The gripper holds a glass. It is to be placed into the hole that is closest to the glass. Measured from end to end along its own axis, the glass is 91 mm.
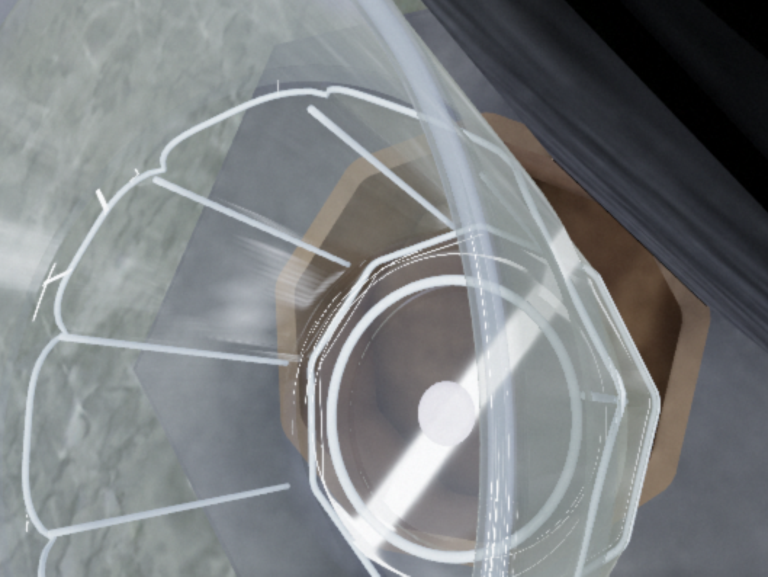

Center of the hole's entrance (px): (469, 335)
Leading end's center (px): (465, 412)
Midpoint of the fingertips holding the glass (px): (358, 409)
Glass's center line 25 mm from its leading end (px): (394, 414)
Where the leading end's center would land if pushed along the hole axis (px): (476, 410)
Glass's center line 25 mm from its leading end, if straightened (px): (412, 425)
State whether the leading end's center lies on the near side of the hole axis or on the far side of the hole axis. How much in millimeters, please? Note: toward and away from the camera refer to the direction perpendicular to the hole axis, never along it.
Near side, 0.3 mm
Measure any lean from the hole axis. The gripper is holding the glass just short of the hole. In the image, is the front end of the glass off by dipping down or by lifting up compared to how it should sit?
down
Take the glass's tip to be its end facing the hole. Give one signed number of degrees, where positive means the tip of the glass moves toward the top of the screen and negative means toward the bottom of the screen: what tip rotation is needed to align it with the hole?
3.6
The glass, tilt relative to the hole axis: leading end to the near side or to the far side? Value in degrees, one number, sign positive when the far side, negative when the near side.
-6.0
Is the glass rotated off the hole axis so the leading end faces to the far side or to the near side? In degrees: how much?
Near side, 6.0°
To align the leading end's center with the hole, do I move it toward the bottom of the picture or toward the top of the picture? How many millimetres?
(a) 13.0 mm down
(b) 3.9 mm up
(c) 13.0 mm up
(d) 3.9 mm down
c
